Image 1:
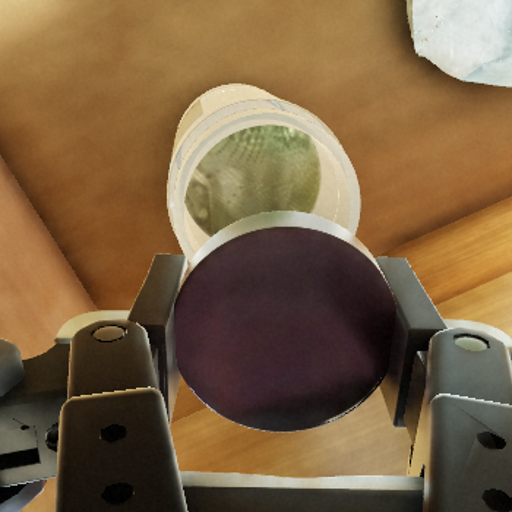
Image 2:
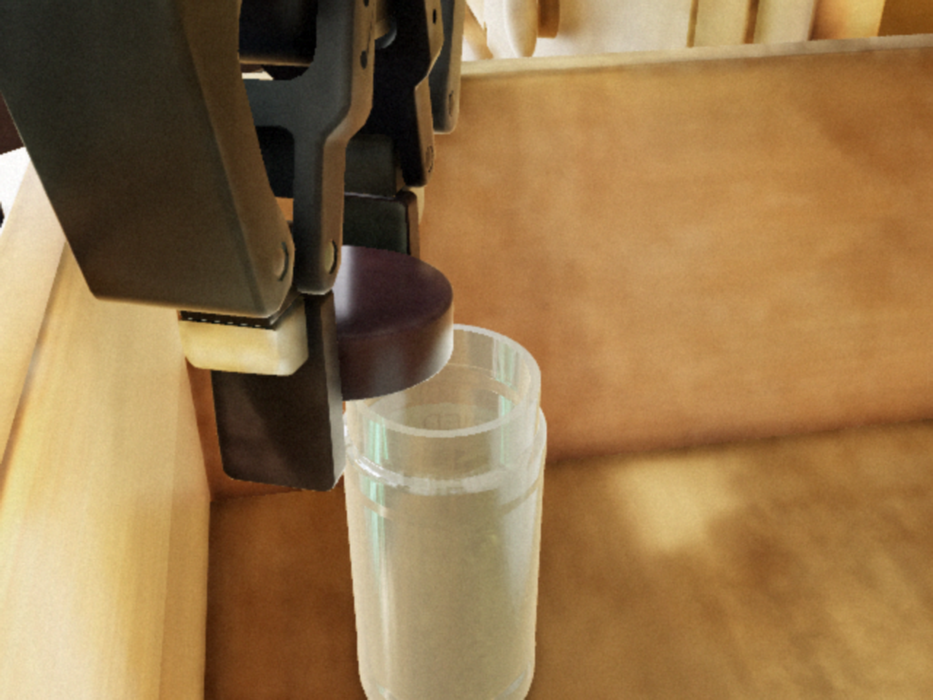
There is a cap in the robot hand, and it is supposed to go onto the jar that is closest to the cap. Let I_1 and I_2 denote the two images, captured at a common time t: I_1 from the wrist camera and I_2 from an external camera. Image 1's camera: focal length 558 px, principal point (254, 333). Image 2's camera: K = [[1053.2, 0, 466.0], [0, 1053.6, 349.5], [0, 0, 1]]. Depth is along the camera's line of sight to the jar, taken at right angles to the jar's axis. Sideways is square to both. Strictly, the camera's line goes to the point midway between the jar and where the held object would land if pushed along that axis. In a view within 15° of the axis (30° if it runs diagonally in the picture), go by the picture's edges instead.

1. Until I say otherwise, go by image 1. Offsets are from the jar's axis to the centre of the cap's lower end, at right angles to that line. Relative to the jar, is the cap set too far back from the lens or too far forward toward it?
Too far back from the lens, 19.3 mm.
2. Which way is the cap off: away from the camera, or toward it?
away
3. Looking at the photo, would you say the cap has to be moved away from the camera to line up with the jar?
No
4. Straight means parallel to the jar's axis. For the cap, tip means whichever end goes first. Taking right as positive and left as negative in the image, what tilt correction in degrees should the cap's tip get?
-6°
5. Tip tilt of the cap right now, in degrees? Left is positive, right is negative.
-6°
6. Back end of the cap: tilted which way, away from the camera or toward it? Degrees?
Toward the camera, 3°
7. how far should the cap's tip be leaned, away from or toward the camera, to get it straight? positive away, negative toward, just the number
-3°
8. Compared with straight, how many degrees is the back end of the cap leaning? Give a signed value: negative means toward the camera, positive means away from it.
-3°
